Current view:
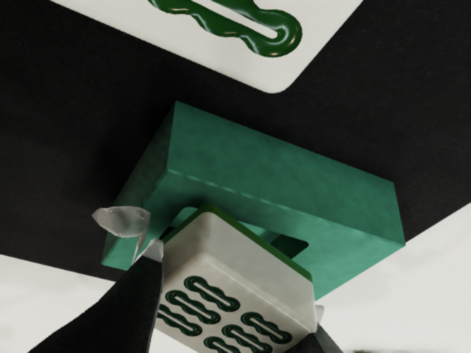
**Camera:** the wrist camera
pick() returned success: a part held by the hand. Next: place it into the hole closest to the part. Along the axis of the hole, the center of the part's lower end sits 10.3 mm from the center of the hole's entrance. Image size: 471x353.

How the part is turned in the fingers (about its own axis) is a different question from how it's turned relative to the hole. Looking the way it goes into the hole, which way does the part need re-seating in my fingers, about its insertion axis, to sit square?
Counterclockwise
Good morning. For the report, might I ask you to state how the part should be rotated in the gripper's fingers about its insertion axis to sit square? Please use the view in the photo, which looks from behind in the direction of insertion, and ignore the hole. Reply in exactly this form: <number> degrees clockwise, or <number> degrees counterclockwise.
13 degrees counterclockwise
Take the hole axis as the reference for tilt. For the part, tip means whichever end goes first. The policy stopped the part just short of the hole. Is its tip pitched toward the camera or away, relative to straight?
Its tip is pitched away from the camera.
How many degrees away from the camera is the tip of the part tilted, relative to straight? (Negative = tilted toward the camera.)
16°
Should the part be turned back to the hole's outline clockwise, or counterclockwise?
counterclockwise
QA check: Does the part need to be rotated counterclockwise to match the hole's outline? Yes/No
Yes
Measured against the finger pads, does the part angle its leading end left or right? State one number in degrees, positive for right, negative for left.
0
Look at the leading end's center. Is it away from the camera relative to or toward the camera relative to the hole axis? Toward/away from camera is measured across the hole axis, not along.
toward
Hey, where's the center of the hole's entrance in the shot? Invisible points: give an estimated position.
(227, 248)
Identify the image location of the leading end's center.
(227, 265)
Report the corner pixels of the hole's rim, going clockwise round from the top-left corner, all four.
(185, 205), (312, 243), (260, 282), (146, 253)
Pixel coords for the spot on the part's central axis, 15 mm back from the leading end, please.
(224, 304)
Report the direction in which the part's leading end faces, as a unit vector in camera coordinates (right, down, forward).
[0.04, -0.60, 0.80]
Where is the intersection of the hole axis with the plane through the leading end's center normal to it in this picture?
(226, 276)
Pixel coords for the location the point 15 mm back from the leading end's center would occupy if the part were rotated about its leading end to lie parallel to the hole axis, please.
(225, 312)
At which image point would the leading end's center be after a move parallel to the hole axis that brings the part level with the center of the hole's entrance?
(228, 237)
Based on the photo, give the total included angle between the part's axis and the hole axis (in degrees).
16°
